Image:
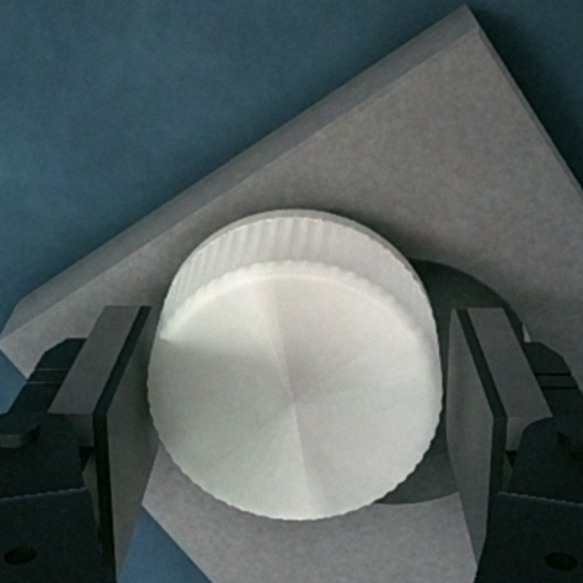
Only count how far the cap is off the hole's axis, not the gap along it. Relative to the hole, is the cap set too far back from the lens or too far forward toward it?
Too far forward toward the lens, 11.6 mm.
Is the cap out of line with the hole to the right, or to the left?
left
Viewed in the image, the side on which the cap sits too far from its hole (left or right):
Left
